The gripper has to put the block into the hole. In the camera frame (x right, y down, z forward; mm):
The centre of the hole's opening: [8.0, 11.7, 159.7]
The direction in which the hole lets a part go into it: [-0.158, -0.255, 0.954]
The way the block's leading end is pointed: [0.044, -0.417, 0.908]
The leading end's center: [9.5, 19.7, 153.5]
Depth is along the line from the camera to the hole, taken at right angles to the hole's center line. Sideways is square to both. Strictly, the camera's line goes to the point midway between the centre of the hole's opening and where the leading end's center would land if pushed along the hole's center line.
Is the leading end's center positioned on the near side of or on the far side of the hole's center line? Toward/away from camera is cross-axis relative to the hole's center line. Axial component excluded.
Far side
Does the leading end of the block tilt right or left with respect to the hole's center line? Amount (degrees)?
15 degrees right
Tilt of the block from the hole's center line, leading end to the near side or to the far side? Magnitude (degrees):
3 degrees to the near side
